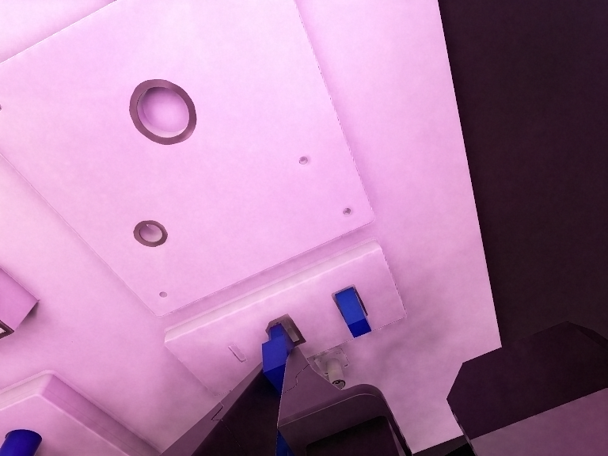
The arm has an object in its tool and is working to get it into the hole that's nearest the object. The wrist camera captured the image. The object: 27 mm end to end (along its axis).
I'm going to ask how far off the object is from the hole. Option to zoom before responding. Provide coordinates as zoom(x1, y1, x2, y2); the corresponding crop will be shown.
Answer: zoom(230, 290, 330, 390)
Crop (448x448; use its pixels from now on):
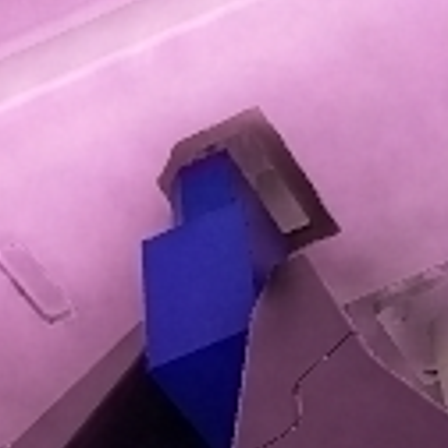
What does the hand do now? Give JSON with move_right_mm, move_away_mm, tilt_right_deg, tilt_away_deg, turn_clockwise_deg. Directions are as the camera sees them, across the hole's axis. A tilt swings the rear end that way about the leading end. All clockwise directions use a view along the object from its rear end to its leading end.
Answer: {"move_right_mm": 2.2, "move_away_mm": -0.5, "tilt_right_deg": 0, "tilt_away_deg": 0, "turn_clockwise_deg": 0}
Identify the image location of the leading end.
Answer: (225, 206)
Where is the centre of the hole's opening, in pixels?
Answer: (242, 195)
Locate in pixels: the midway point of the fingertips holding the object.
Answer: (251, 306)
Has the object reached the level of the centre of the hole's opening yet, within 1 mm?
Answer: Yes
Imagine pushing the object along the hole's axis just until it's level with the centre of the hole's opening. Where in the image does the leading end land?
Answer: (224, 201)
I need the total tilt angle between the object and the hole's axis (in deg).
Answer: 0 degrees
